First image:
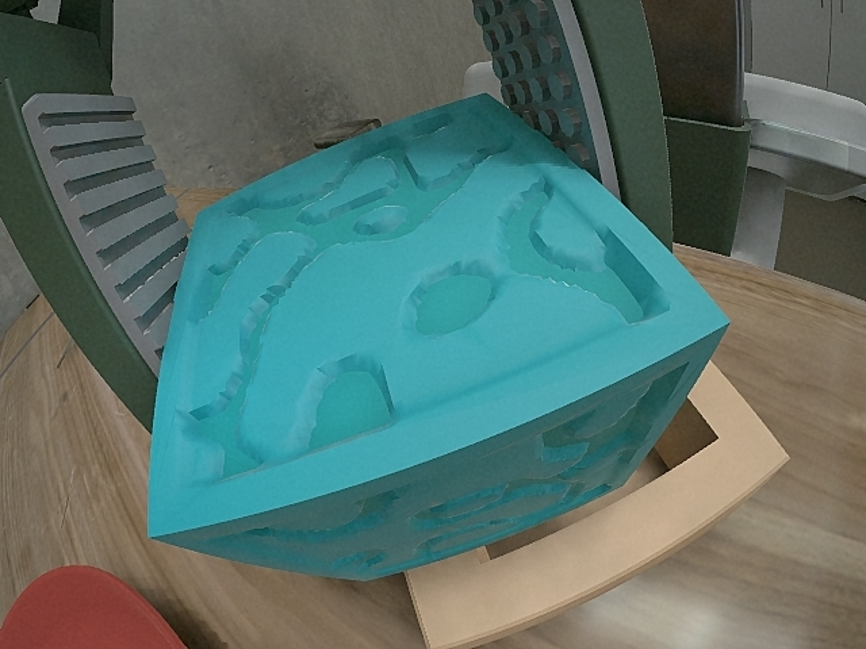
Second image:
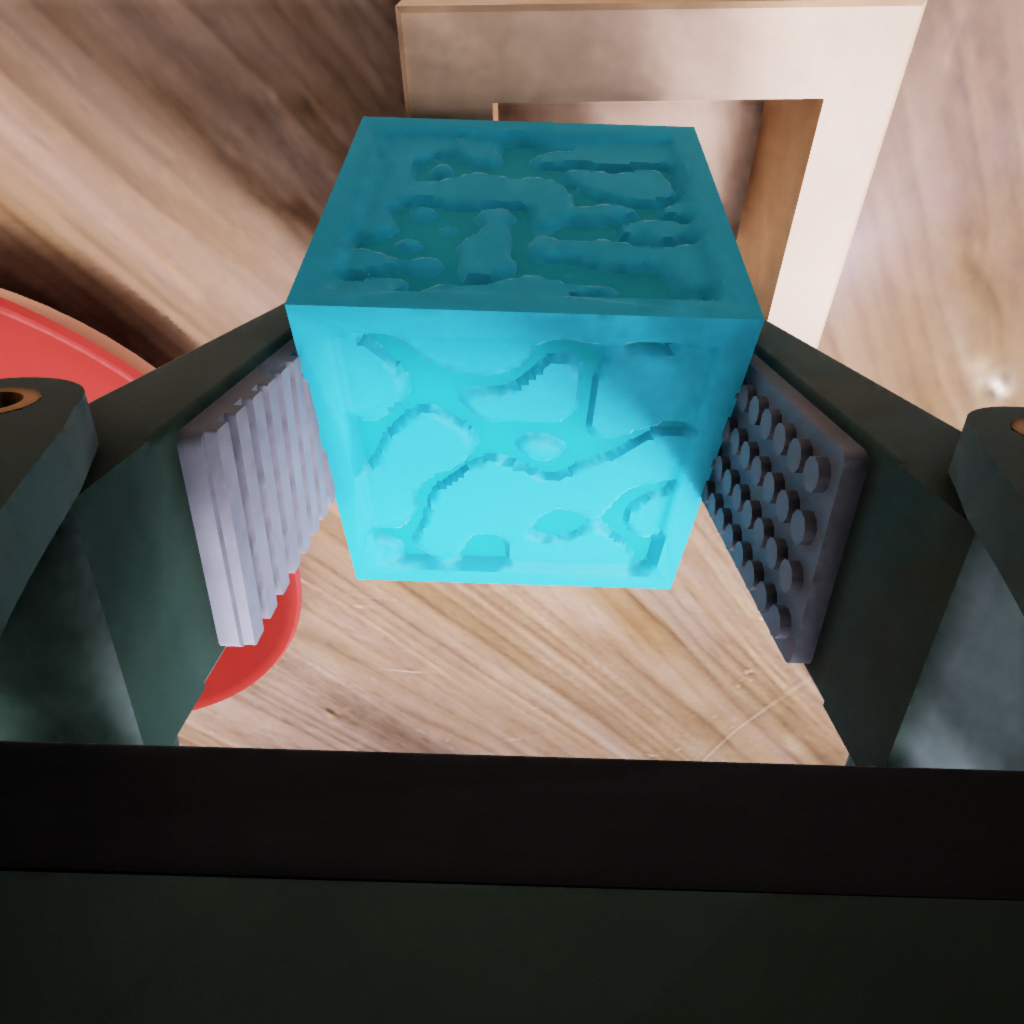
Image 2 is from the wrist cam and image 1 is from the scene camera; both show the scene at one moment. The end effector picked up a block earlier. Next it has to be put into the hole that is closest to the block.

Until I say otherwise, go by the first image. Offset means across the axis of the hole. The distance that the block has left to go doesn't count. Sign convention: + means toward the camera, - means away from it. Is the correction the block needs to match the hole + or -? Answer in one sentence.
The correction is -.

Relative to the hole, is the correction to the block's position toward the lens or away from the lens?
Away from the lens

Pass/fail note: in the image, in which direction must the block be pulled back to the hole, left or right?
Right

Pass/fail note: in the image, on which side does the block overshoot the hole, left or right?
Left

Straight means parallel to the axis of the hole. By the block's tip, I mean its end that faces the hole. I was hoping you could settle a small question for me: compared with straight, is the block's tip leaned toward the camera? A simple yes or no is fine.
No

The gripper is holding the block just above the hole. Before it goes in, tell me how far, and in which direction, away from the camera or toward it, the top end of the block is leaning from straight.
8 degrees, toward the camera

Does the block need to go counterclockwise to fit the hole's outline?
Yes

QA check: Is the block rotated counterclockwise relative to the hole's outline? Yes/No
No

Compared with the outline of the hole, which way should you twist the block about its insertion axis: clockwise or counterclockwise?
Twist it counterclockwise.
